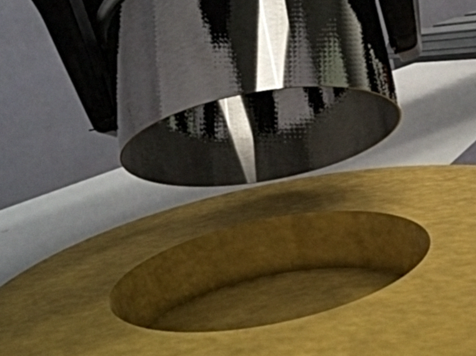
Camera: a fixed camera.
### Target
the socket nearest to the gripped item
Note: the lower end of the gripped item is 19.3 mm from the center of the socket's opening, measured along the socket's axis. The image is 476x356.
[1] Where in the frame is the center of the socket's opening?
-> (263, 264)
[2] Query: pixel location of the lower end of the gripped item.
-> (258, 143)
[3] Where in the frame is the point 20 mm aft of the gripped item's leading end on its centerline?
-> (244, 66)
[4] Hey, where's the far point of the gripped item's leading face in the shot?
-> (261, 182)
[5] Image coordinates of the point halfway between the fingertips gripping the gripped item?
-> (252, 92)
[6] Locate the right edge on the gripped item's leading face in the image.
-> (401, 118)
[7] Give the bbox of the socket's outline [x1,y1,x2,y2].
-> [108, 210, 429, 332]
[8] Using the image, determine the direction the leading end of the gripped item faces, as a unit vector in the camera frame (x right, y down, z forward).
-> [0.10, 0.94, -0.34]
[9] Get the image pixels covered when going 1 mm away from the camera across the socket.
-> 1.5
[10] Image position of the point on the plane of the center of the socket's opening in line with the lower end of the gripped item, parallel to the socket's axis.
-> (276, 220)
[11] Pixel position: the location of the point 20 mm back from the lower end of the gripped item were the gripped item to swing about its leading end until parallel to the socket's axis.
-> (238, 60)
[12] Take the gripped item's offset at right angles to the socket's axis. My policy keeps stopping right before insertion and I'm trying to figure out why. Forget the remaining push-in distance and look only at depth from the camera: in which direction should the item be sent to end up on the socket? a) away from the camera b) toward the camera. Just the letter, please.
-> b
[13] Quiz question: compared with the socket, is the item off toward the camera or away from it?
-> Away from it
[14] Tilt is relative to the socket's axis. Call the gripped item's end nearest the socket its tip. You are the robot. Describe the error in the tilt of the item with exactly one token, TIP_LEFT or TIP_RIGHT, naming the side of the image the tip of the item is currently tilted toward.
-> TIP_LEFT
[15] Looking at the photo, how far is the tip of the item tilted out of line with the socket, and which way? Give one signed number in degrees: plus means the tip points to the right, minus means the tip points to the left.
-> -3°
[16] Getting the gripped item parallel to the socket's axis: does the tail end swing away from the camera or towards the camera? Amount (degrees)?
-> 30° towards
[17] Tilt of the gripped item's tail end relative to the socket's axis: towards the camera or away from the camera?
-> Away
